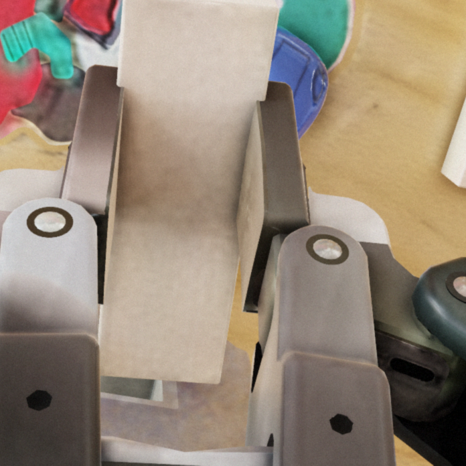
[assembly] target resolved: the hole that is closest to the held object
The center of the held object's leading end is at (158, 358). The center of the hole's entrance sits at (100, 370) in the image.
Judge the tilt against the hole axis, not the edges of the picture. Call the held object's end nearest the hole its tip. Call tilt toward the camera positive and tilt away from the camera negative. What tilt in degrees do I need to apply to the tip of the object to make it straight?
+9°
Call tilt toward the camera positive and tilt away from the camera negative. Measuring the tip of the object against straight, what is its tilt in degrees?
-9°
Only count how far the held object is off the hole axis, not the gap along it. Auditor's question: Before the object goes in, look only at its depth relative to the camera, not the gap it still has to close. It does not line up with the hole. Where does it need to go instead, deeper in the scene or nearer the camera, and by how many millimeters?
Deeper in the scene, 6.7 mm
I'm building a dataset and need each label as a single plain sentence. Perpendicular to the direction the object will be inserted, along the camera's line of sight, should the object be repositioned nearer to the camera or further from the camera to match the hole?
It should be repositioned further from the camera.
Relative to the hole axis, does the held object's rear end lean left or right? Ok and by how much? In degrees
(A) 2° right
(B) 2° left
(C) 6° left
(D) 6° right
C
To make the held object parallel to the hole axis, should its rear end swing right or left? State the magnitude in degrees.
Right, 6°
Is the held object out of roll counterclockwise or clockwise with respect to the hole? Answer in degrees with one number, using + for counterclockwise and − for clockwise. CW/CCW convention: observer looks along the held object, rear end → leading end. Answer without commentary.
-1
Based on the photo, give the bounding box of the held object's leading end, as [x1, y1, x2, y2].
[95, 333, 219, 385]
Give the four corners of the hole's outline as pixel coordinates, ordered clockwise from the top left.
(41, 341), (160, 361), (163, 401), (32, 381)
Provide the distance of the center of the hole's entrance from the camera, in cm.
18.3 cm
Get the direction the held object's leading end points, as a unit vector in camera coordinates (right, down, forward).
[-0.12, 0.88, 0.45]
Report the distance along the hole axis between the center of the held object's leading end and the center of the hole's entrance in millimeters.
9.5 mm
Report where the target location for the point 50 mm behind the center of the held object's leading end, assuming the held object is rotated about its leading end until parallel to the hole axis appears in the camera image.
(214, 125)
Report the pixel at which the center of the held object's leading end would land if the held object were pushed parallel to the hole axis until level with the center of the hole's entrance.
(148, 398)
